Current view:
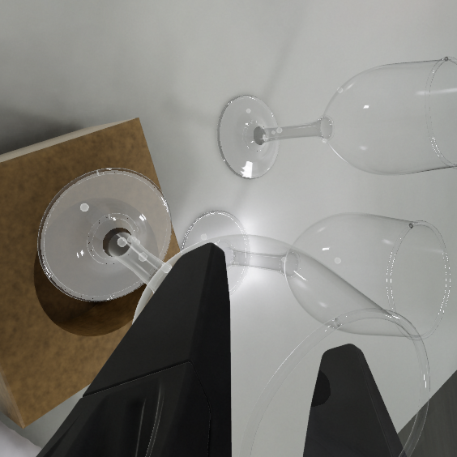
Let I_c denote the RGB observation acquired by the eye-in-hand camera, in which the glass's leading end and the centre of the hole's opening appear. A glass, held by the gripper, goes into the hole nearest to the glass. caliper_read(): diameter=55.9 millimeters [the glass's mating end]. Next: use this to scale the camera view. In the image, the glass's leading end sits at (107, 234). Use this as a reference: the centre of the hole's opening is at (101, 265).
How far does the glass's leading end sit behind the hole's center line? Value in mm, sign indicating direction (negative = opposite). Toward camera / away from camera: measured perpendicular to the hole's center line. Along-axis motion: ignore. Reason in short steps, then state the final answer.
Leading end at (107, 234), hole at (101, 265)
Gap along the axis ≈ 8.0 mm
Pushed straight in, it lands at (98, 233)
Its miss has a component of 9.2 px toward the viewer
Scale that way ≈ 2.15 px/mm
Offset = 9.2 / 2.15 = 4.3 mm
Answer: -4.3
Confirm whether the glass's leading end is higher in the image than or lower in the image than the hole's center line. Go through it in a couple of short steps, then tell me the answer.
Leading end at (107, 234), hole at (101, 265)
Gap along the axis ≈ 8.0 mm
Pushed straight in, it lands at (98, 233)
Its miss has a component of 31.7 px toward the top of the picture
Scale that way ≈ 2.44 px/mm
Offset = 31.7 / 2.44 = 13.0 mm
Answer: higher
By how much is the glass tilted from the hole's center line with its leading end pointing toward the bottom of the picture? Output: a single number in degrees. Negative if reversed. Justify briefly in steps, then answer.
Leading end at (107, 234)
50 mm back along its center line: (158, 277)
If it were straight, that would be at (181, 241)
The difference has a component of 38.6 px toward the bottom of the picture
At about 3.03 px/mm, that's 38.6 / 3.03 = 12.7 mm
Its back end leans asin(12.7 / 50) = 15° that way, so its leading end points toward the top of the picture
Answer: -15
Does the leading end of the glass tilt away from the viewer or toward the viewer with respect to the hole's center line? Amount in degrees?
7° away
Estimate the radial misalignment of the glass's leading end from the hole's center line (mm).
13.7
